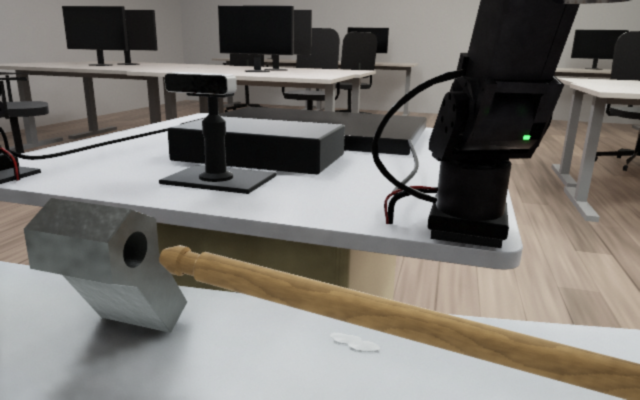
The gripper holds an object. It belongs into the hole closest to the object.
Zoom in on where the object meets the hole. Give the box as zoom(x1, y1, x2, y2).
zoom(110, 190, 250, 330)
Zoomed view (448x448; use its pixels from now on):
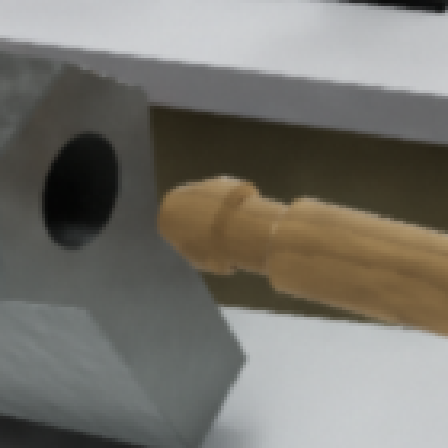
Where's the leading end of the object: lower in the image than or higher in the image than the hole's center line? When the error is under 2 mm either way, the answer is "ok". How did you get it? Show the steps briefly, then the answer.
Leading end at [172, 212], hole at [82, 190]
Gap along the axis ≈ 11.0 mm
Pushed straight in, it lands at [85, 197]
Its miss has a component of 6.2 px down in the image
Scale that way ≈ 9.34 px/mm
Offset = 6.2 / 9.34 = 0.7 mm
Answer: ok
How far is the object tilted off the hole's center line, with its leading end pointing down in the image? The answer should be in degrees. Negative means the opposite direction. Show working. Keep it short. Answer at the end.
Leading end at [172, 212]
30 mm back along its center line: [427, 280]
If it were straight, that would be at [427, 255]
The difference has a component of 24.7 px down in the image
At about 9.99 px/mm, that's 24.7 / 9.99 = 2.5 mm
Its back end leans asin(2.5 / 30) = 5° that way, so its leading end points up in the image
Answer: -5
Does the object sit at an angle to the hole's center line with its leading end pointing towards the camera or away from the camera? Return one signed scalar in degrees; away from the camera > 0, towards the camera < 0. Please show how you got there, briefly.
Leading end at [172, 212]
30 mm back along its center line: [427, 280]
If it were straight, that would be at [427, 255]
The difference has a component of 5.8 px away from the camera
At about 4.07 px/mm, that's 5.8 / 4.07 = 1.4 mm
Its back end leans asin(1.4 / 30) = 3° that way, so its leading end points towards the camera
Answer: -3
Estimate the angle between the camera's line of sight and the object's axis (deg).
60
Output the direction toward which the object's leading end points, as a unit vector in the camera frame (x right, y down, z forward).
[-0.95, -0.20, 0.25]
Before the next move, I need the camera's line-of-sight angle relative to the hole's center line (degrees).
54
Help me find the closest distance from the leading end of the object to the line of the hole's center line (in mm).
1.1
